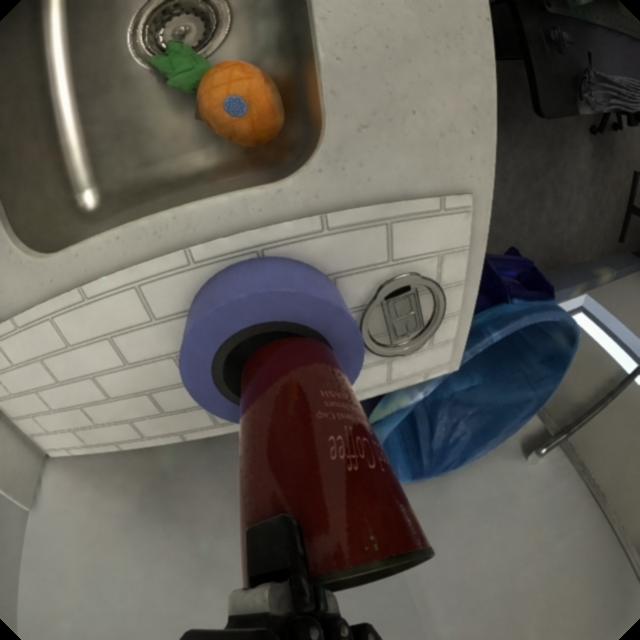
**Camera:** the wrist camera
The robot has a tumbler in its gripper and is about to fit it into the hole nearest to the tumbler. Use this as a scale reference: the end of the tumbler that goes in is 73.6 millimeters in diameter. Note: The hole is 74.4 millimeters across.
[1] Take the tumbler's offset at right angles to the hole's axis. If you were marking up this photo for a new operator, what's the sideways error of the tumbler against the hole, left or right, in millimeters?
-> Right, 12 mm
